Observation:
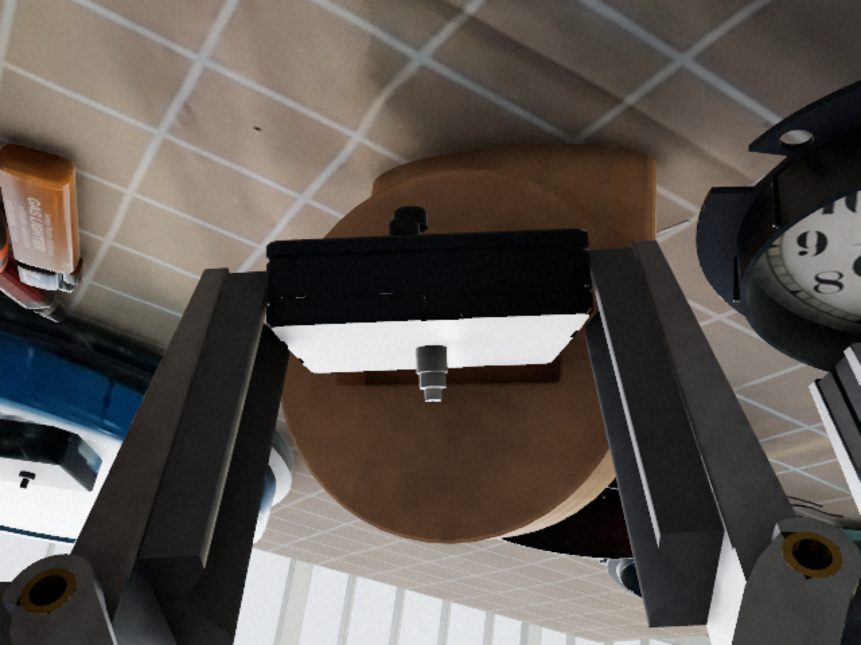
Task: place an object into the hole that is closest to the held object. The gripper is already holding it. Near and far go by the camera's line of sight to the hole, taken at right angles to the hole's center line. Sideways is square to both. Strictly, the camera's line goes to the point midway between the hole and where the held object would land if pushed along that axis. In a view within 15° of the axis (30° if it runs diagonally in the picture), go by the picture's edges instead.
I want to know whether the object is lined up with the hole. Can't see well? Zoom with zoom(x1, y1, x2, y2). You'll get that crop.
zoom(240, 130, 730, 620)
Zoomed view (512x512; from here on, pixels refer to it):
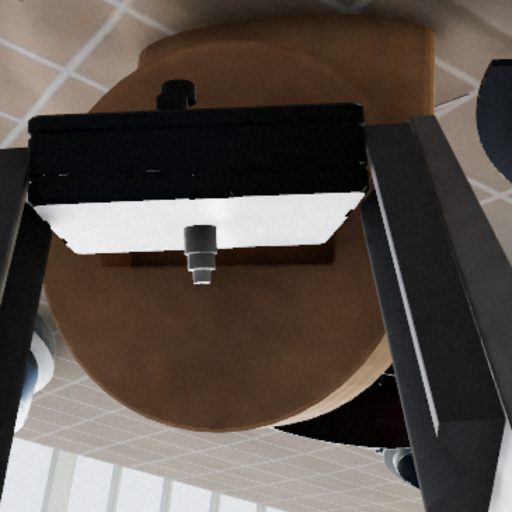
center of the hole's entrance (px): (213, 228)
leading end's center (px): (198, 215)
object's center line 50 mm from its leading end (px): (197, 161)
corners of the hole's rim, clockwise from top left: (103, 196), (334, 187), (334, 264), (100, 267)
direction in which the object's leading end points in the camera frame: [0.00, 0.20, 0.98]
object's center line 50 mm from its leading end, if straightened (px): (99, 166)
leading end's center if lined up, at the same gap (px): (187, 216)
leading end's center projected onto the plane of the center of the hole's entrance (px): (224, 228)

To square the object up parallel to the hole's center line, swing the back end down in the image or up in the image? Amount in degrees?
down, 9 degrees

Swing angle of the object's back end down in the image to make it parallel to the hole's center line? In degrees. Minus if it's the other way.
+9

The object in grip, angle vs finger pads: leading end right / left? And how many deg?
left, 3 degrees

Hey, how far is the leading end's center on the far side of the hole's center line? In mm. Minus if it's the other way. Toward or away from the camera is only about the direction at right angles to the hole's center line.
-2

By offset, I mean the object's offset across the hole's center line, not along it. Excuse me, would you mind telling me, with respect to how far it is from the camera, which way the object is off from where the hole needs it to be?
Too near the camera

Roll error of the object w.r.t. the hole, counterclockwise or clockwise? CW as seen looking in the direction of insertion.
counterclockwise

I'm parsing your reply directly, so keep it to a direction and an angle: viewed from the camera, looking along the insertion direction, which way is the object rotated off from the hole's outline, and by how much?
counterclockwise 4°

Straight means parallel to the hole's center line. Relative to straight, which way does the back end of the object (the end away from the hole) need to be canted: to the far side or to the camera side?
Far side

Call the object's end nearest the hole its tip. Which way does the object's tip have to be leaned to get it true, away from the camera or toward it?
Toward
